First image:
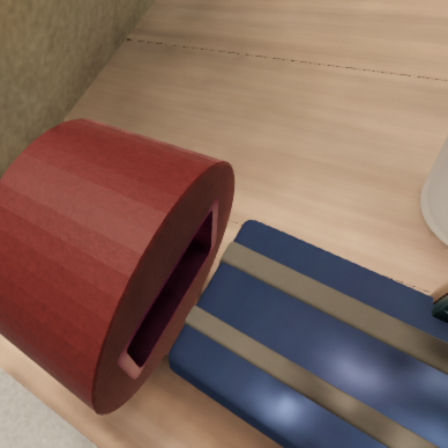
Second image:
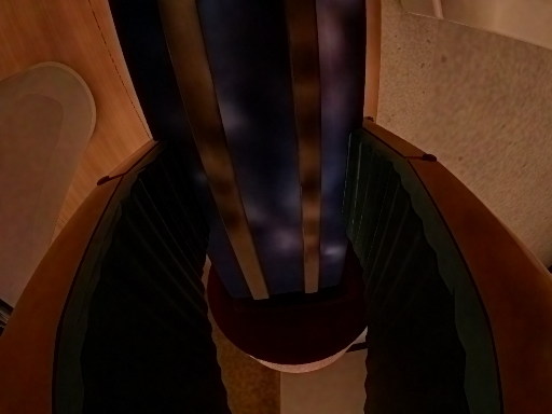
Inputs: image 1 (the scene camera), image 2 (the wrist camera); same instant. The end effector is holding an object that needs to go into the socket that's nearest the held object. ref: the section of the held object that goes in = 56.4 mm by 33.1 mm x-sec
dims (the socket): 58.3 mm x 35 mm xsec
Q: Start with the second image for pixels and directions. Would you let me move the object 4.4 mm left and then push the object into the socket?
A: No. That move goes the wrong way. Swing the object's back end 5° toward the camera, pivoting on its leading end. Shift the object 4.4 mm right. Then slide it straight in.
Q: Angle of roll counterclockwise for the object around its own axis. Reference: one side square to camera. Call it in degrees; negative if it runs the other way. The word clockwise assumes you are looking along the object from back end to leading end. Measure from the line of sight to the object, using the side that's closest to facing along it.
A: -3
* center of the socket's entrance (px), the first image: [175, 291]
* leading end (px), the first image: [204, 293]
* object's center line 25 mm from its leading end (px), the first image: [275, 333]
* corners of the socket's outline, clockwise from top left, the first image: [212, 205], [211, 249], [140, 369], [124, 350]
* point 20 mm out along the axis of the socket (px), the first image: [228, 319]
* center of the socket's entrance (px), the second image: [292, 275]
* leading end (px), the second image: [283, 269]
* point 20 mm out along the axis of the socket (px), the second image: [290, 258]
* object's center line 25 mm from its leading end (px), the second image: [278, 241]
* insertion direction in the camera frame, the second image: [0.11, 0.65, 0.76]
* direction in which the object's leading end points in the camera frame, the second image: [0.11, 0.71, 0.70]
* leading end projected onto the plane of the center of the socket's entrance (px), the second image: [284, 277]
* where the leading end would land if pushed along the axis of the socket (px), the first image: [181, 281]
